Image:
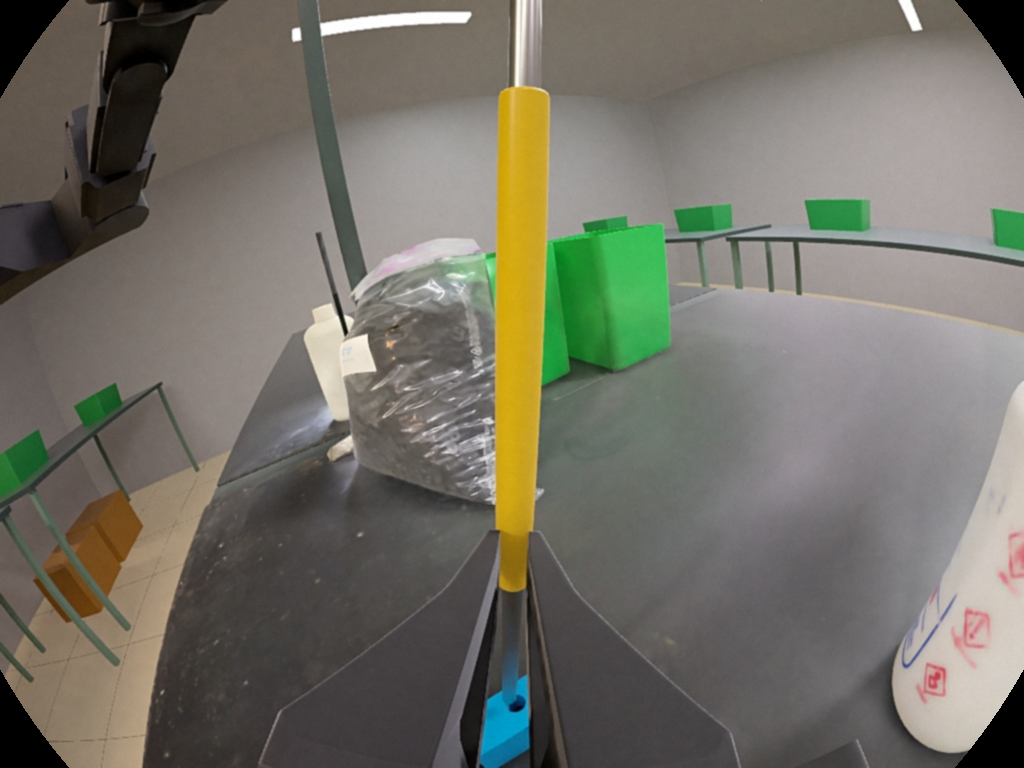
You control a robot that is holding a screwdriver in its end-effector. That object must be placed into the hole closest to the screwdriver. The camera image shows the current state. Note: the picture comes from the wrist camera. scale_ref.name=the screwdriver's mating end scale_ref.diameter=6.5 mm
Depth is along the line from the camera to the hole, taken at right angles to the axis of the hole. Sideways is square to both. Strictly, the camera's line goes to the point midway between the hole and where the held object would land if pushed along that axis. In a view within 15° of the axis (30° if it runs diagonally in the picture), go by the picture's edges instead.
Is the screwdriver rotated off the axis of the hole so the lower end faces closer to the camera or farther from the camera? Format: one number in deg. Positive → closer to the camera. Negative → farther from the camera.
-7
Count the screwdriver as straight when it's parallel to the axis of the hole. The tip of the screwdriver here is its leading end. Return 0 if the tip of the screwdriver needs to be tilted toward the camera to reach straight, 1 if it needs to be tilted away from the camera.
0
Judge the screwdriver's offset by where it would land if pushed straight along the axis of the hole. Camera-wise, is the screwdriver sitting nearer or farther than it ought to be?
nearer
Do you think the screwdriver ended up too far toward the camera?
Yes
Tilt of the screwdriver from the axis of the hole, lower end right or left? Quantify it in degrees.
left, 12°
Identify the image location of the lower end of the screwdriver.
[509, 698]
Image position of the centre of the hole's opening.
[515, 703]
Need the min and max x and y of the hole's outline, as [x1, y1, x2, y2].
[504, 694, 525, 712]
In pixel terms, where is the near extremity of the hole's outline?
[520, 711]
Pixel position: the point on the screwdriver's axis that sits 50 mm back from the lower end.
[510, 649]
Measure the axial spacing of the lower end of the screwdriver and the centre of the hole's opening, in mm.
11.7 mm
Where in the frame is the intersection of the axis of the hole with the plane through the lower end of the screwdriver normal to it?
[509, 694]
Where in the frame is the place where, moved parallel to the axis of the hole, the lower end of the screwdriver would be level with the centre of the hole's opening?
[514, 707]
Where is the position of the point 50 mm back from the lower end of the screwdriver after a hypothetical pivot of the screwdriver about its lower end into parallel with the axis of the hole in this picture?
[478, 649]
